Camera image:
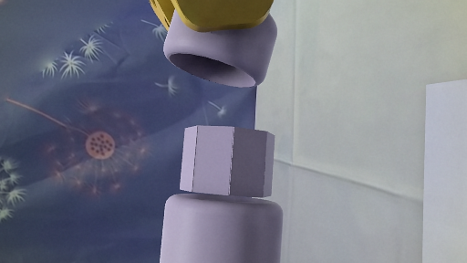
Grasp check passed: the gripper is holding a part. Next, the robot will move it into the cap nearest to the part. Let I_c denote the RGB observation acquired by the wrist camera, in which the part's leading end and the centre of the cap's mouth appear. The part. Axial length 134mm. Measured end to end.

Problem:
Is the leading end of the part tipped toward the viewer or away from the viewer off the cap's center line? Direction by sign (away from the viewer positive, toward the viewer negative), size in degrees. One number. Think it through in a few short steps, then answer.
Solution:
If it were straight, the part would be seen about 84° from end-on
It's seen about 84° from end-on
Its back end leans 84 - 84 = 0°
So: 0
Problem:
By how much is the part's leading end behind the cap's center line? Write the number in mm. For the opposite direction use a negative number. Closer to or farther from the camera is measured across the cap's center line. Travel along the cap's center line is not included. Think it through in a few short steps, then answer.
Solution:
Leading end at (230, 131), cap at (212, 71)
Gap along the axis ≈ 11.5 mm
Pushed straight in, it lands at (246, 73)
Its miss has a component of 7.3 px toward the viewer
Scale that way ≈ 1.27 px/mm
Offset = 7.3 / 1.27 = 5.7 mm
So: -5.7
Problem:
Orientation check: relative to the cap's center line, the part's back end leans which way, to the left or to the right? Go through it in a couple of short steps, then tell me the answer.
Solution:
Leading end at (230, 131)
20 mm back along its center line: (221, 241)
If it were straight, that would be at (200, 237)
The difference has a component of 21.3 px to the right
At about 5.49 px/mm, that's 21.3 / 5.49 = 3.9 mm
Its back end leans asin(3.9 / 20) = 11° that way, so its leading end points to the left
So: right
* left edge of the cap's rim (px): (168, 58)
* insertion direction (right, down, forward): [0.27, -0.96, 0.10]
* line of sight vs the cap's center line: 76°
